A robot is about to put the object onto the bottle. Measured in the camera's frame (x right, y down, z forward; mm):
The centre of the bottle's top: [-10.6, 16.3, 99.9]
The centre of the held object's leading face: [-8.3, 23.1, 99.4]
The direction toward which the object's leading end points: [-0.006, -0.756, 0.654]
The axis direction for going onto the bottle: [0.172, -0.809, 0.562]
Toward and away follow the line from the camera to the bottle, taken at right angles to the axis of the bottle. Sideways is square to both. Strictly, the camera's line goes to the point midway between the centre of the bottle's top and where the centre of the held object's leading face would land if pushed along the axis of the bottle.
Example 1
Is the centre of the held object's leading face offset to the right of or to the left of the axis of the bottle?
right
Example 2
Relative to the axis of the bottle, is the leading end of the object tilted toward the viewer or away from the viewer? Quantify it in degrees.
away, 8°
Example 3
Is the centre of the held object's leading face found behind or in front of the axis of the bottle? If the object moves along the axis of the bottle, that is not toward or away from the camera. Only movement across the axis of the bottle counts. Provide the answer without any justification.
behind
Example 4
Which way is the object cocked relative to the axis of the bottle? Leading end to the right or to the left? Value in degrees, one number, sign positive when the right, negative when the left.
-9
